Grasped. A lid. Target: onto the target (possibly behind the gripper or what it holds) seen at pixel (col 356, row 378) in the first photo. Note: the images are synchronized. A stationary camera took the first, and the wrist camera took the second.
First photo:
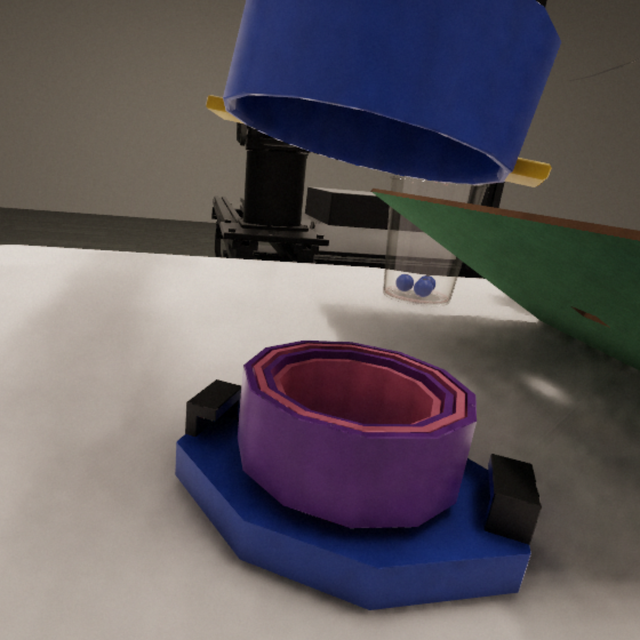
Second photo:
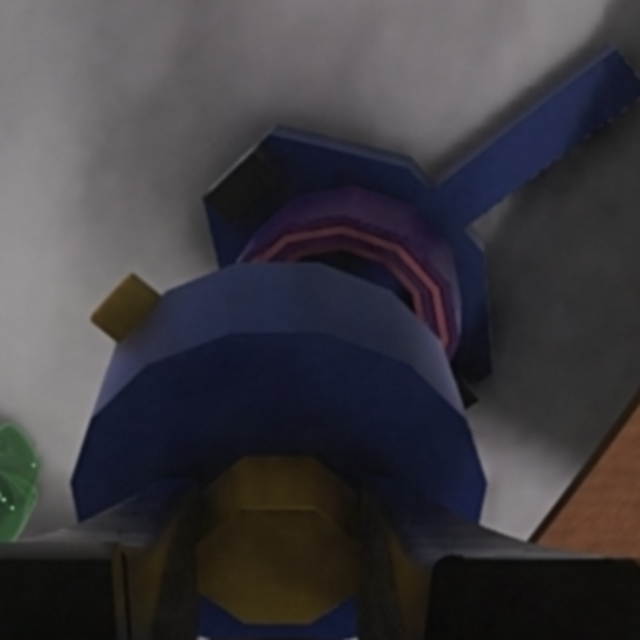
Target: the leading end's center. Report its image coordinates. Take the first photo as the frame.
[360, 145]
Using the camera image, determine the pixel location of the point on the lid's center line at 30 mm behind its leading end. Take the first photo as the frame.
[399, 15]
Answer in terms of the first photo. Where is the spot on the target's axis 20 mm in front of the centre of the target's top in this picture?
[368, 308]
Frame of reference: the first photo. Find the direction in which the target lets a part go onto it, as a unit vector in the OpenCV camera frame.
[-0.08, 0.95, 0.31]
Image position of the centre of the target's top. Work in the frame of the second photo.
[338, 328]
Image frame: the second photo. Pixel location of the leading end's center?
[279, 428]
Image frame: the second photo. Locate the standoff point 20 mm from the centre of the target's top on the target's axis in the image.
[326, 367]
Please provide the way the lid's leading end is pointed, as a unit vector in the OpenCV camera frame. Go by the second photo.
[0.03, -0.59, 0.81]
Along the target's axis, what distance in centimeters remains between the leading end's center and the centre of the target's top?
6.01 cm
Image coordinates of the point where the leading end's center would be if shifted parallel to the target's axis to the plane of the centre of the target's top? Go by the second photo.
[326, 296]
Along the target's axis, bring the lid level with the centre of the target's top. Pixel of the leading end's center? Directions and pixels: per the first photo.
[329, 366]
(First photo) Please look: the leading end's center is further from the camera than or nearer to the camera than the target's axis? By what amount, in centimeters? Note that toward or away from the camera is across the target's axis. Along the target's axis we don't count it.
Further, 0.55 cm
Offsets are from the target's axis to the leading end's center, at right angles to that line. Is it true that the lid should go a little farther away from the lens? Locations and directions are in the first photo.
No
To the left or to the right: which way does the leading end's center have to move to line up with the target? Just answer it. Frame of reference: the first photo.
Right
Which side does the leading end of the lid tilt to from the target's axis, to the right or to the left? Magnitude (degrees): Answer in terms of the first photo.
Left, 9°
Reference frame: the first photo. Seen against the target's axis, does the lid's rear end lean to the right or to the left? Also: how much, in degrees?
Right, 9°
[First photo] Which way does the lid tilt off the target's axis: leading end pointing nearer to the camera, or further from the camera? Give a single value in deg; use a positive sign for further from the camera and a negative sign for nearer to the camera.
-7
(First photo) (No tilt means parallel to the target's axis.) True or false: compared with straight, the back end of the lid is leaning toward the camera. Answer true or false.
false
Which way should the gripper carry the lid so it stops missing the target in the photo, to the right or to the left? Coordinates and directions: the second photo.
It should carry it to the right.
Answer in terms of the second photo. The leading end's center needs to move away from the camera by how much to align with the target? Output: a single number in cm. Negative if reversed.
0.80
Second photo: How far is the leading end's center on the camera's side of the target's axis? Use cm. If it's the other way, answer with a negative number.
0.80
